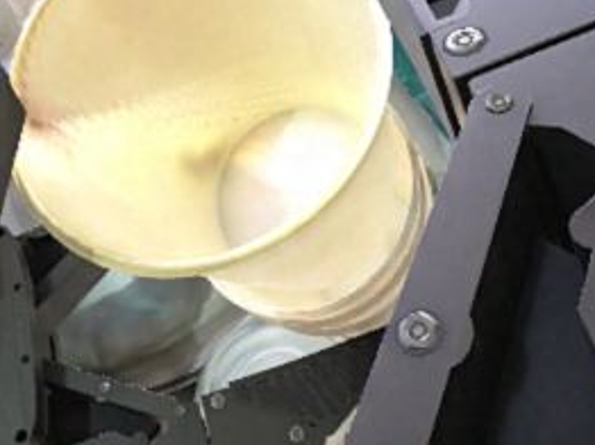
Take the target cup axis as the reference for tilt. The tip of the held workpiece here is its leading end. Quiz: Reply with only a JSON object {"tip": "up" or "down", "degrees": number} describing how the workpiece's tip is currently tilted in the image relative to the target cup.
{"tip": "up", "degrees": 3.1}

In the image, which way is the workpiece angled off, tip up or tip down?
Tip up

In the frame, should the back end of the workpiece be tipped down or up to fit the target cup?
up

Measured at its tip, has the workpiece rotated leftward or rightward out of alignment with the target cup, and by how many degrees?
Leftward, 5.5°

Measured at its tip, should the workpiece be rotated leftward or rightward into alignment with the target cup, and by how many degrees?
Rightward, 5.5°

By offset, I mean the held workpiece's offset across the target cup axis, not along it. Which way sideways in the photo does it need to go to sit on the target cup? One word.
left

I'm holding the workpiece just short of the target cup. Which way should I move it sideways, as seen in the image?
Left.

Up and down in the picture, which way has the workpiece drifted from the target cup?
Down

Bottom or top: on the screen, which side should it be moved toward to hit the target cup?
top
